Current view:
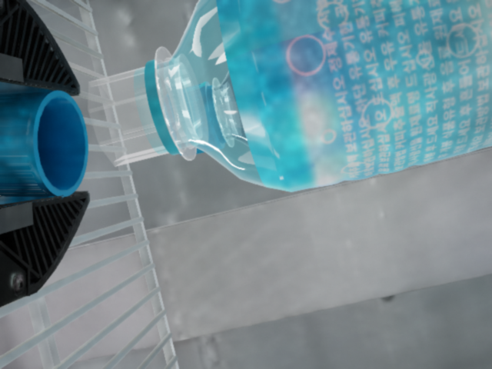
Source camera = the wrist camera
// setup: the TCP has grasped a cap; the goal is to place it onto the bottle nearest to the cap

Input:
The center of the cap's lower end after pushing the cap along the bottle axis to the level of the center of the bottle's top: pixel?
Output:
(114, 130)
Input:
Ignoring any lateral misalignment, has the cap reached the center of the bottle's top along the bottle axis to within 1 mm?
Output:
no
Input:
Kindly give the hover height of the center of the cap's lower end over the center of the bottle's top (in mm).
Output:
16
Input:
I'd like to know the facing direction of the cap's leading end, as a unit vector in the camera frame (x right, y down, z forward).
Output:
[0.98, -0.02, -0.20]
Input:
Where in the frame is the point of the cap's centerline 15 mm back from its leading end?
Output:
(17, 145)
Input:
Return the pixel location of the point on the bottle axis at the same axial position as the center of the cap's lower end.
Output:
(54, 136)
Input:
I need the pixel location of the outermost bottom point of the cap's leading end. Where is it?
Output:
(69, 196)
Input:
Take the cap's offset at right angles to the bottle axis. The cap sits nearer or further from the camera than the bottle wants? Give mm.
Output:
Further, 5 mm.
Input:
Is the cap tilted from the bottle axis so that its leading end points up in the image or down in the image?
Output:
down
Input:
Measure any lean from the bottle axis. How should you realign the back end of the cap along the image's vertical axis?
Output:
Tilt it down
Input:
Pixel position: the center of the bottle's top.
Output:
(107, 122)
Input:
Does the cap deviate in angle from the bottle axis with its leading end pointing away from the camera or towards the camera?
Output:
towards
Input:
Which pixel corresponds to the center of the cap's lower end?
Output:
(63, 144)
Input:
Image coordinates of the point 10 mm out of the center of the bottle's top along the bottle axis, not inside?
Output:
(74, 131)
